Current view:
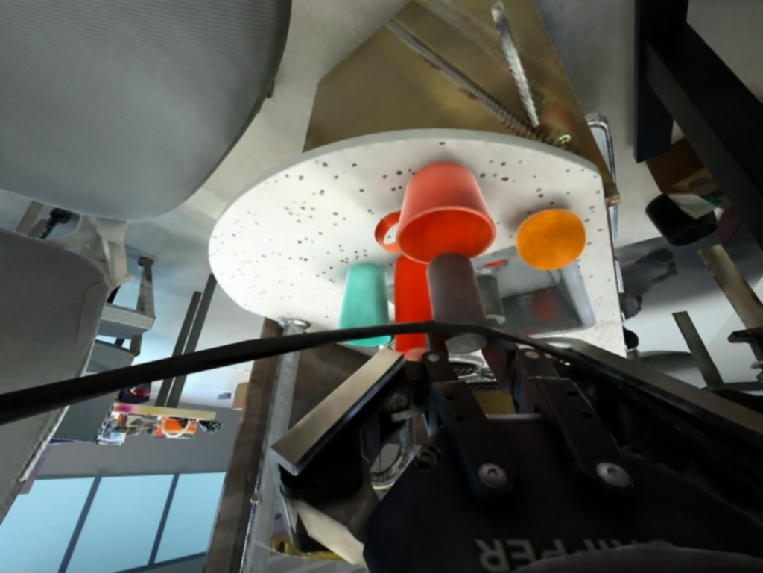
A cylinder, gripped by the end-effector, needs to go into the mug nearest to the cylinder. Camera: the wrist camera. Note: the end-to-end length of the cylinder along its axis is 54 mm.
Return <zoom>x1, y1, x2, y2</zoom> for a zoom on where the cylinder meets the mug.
<zoom>350, 170, 610, 430</zoom>
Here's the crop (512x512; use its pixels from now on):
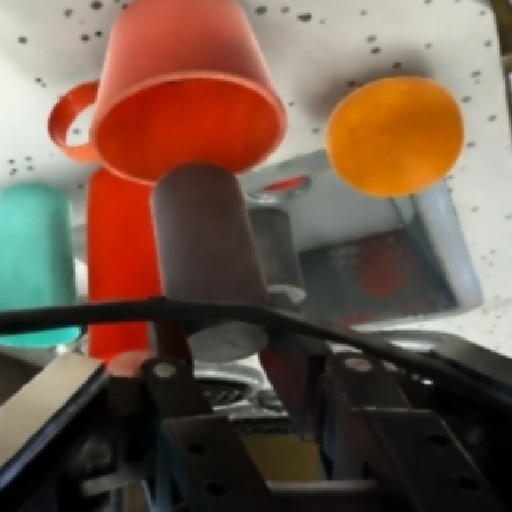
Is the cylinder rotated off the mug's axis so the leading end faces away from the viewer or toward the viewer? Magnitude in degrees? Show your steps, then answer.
If it were straight, the cylinder would be seen about 59° from end-on
It's seen about 50° from end-on
Its rear end leans 59 - 50 = 9° toward the viewer, so its leading end points away from the viewer
Answer: 9° away
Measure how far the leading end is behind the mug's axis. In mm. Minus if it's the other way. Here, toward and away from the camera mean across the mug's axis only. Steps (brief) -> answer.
Leading end at [192, 186], mug at [185, 138]
Gap along the axis ≈ 9.6 mm
Pushed straight in, it lands at [190, 160]
Its miss has a component of 22.9 px away from the viewer
Scale that way ≈ 1.85 px/mm
Offset = 22.9 / 1.85 = 12.4 mm
Answer: +12.4
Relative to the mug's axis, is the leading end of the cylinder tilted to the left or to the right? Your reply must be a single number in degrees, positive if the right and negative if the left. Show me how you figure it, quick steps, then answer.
Leading end at [192, 186]
50 mm back along its center line: [221, 330]
If it were straight, that would be at [205, 342]
The difference has a component of 16.7 px to the right
At about 3.84 px/mm, that's 16.7 / 3.84 = 4.3 mm
Its rear end leans asin(4.3 / 50) = 5° that way, so its leading end points to the left
Answer: -5
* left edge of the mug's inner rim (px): [97, 147]
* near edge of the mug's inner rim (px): [180, 78]
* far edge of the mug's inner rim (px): [189, 184]
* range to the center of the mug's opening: 18.9 cm
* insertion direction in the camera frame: [0.03, -0.89, 0.46]
